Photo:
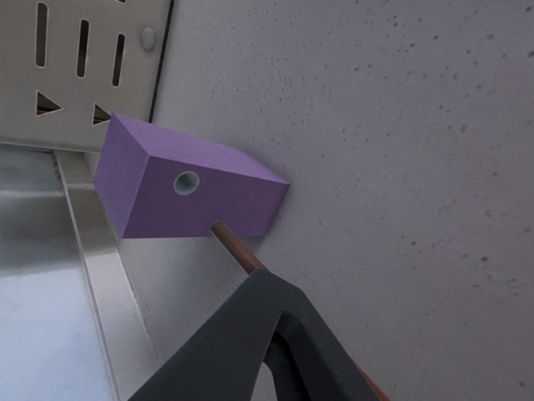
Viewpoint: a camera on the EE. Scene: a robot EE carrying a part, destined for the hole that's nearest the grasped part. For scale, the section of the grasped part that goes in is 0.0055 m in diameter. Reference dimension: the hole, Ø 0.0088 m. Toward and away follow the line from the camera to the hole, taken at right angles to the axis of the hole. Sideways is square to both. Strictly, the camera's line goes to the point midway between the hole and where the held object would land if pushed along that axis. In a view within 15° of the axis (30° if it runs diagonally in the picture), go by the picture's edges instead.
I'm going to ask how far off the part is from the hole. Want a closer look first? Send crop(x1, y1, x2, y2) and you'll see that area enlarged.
crop(140, 140, 260, 260)
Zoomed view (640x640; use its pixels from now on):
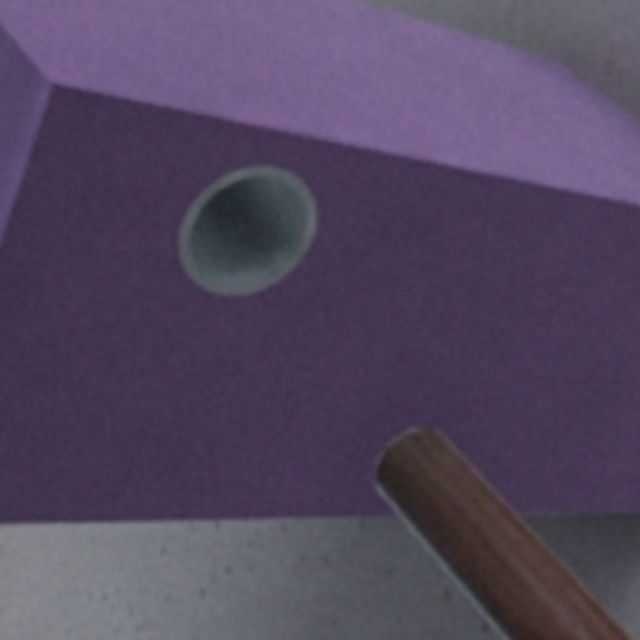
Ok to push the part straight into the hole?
Not yet. Tilt the part's rear end 14 deg toward the camera, pivoting on its leading end. Move the part 0.0021 m right and 0.0023 m away from the camera. Then guide it straight in.
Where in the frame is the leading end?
[401, 451]
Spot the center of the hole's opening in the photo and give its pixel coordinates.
[249, 232]
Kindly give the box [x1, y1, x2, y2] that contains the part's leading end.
[366, 420, 435, 483]
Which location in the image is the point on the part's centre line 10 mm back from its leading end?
[508, 571]
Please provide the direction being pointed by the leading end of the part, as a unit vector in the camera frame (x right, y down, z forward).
[-0.67, -0.63, 0.40]
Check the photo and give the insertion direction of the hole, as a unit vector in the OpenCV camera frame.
[-0.61, -0.51, 0.61]
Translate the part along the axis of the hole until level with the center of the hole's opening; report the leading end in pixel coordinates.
[208, 231]
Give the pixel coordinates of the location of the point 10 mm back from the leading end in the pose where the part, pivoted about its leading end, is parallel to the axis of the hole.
[493, 556]
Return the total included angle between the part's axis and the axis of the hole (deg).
14 deg
